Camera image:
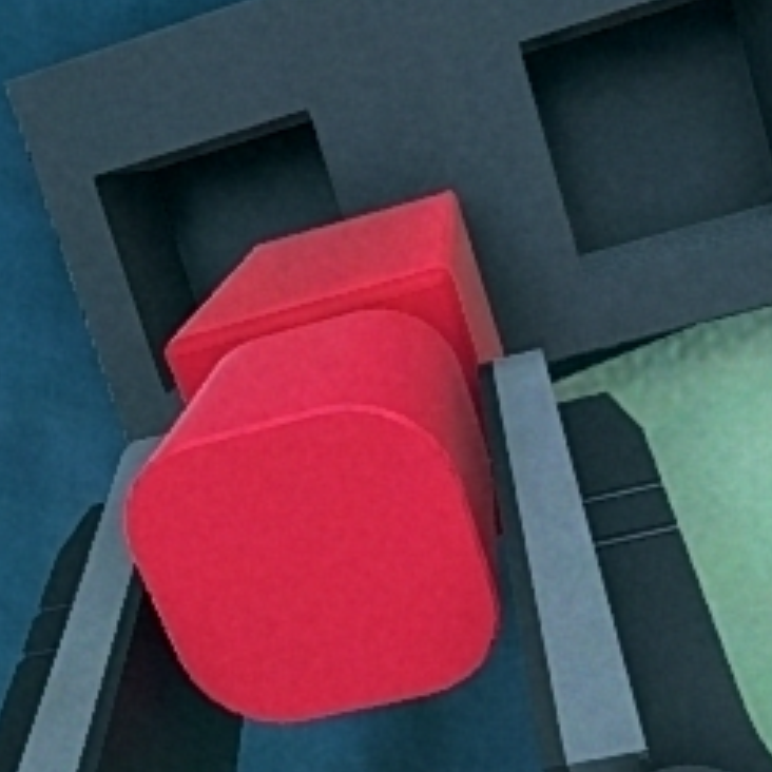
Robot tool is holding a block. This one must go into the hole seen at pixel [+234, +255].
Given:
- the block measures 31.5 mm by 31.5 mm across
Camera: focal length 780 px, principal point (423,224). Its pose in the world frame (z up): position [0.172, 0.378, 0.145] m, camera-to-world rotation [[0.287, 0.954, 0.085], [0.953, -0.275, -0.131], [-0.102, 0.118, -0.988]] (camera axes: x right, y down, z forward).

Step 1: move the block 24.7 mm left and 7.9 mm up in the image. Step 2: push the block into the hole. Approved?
Not yet. Swing the block's back end 3° left and 8° up in the image, pivoting on its leading end. Then make that move, and push it straight in.

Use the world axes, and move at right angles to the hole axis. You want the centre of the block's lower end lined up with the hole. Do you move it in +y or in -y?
-y

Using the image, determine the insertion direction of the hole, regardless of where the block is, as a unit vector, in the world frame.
[0.00, 0.00, -1.00]

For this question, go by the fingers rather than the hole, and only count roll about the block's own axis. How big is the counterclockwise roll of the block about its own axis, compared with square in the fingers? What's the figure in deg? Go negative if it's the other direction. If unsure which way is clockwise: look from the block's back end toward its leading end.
1

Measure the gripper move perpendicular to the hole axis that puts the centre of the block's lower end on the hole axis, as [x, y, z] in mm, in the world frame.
[-14.7, -21.4, 0.0]

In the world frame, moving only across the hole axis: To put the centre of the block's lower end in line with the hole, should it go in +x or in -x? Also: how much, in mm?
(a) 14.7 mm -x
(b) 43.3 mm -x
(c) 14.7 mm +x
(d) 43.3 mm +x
a

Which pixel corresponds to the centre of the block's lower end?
(384,313)

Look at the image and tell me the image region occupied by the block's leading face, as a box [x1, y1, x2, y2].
[252, 188, 511, 428]

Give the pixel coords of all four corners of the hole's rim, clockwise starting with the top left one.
(91,176), (308,108), (379,336), (165,394)

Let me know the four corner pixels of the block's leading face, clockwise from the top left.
(252,246), (453,188), (511,379), (320,428)

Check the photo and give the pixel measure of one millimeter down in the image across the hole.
6.2

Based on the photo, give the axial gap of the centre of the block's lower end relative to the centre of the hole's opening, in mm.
4.1 mm
